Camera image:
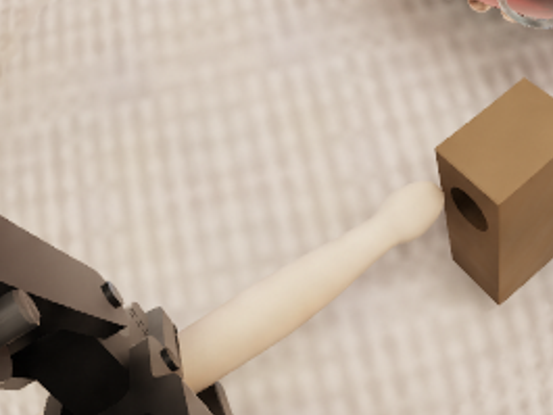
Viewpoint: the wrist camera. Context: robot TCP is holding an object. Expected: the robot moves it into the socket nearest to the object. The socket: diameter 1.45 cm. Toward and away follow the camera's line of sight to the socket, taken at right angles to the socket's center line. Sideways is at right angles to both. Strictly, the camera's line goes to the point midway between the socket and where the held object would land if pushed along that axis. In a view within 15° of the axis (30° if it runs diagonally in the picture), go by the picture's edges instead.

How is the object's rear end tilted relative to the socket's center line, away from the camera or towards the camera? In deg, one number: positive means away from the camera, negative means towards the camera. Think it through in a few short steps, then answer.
If it were straight, the object would be seen about 73° from end-on
It's seen about 72° from end-on
Its rear end leans 73 - 72 = 1° towards the camera, so its leading end points away from the camera
Final answer: -1
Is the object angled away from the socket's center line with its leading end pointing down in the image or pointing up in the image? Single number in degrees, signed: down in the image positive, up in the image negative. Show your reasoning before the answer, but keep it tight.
Leading end at [438, 189]
50 mm back along its center line: [280, 303]
If it were straight, that would be at [281, 303]
The difference has a component of 0.1 px up in the image
At about 3.98 px/mm, that's 0.1 / 3.98 = 0.0 mm
Its rear end leans asin(0.0 / 50) = 0° that way
Final answer: 0
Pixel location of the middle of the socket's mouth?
[469, 209]
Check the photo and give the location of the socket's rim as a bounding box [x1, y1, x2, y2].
[450, 187, 487, 231]
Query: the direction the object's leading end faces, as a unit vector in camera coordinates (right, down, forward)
[0.82, -0.53, 0.22]
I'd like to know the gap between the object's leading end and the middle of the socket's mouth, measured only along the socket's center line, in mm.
2.5 mm
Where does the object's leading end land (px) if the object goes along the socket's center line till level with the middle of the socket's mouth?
[446, 183]
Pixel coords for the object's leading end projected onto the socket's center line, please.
[461, 215]
